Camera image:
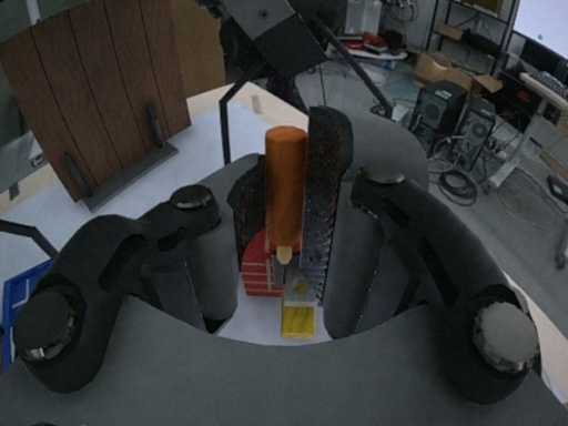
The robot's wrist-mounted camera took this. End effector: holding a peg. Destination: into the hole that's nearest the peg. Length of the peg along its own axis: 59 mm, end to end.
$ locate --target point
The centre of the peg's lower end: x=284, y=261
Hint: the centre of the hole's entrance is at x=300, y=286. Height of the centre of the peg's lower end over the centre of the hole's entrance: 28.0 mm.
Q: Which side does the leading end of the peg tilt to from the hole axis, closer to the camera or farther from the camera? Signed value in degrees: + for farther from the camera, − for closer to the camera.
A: -11

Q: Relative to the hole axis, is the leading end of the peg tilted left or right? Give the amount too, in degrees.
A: right, 1°

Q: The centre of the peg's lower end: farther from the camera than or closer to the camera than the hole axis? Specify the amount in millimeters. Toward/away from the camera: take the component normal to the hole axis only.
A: closer, 2.1 mm

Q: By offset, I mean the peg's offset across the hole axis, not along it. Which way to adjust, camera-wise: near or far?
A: Far.

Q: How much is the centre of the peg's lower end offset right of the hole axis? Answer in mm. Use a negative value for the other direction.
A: -8.8

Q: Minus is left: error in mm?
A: -8.8 mm
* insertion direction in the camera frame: [-0.01, 0.64, 0.76]
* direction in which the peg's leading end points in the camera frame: [-0.01, 0.78, 0.62]
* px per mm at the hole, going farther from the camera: 1.7
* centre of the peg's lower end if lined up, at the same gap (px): x=304, y=259
